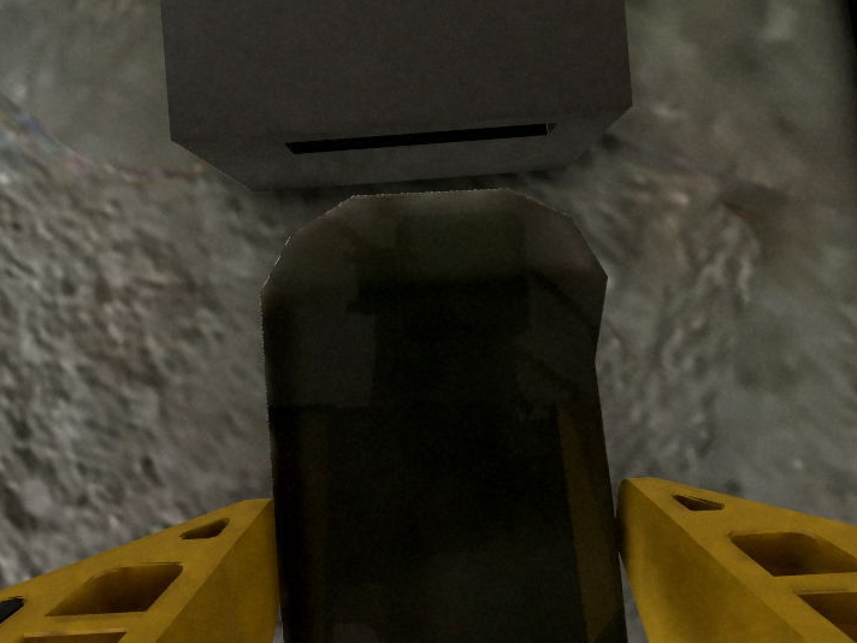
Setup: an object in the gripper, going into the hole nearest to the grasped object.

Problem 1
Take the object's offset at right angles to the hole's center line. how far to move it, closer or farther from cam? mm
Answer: farther, 19.4 mm

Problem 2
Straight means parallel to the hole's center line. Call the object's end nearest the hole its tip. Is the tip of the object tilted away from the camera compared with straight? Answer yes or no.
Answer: no
